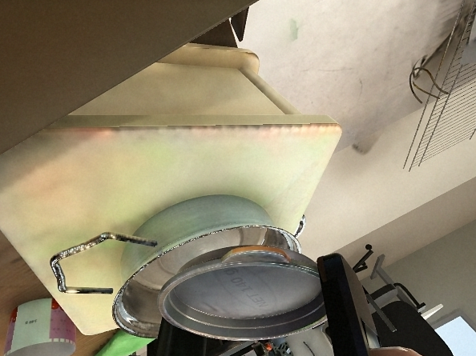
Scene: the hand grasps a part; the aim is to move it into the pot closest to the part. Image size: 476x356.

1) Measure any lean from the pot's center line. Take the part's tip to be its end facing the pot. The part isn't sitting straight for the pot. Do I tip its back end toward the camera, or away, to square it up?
Away
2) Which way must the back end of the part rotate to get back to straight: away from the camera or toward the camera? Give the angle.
Away from the camera, 5°
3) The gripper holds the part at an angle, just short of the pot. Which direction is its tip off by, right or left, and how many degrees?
Right, 20 degrees
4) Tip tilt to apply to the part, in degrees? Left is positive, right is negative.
+20°
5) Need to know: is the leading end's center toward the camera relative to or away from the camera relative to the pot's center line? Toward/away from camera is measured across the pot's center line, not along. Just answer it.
Toward
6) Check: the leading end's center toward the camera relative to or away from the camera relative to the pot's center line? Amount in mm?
30.6 mm toward
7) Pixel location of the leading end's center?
(248, 289)
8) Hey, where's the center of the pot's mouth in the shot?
(218, 291)
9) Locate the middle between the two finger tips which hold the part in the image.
(250, 277)
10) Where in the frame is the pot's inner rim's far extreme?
(232, 319)
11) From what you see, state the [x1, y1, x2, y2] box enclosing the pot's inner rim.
[117, 228, 298, 336]
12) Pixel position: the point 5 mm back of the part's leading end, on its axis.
(249, 301)
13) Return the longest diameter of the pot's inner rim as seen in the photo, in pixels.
192
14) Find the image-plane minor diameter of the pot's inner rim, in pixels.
86
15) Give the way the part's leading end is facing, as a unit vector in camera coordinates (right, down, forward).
[-0.02, -0.75, 0.66]
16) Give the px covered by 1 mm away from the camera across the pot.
0.8
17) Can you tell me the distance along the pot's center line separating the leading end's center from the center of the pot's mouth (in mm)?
19.0
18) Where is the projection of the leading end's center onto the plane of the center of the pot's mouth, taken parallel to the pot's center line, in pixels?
(231, 252)
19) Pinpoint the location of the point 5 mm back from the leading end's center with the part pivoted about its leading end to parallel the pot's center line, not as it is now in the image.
(253, 300)
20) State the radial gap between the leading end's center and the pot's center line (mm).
33.4
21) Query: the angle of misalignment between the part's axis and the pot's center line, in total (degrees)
21
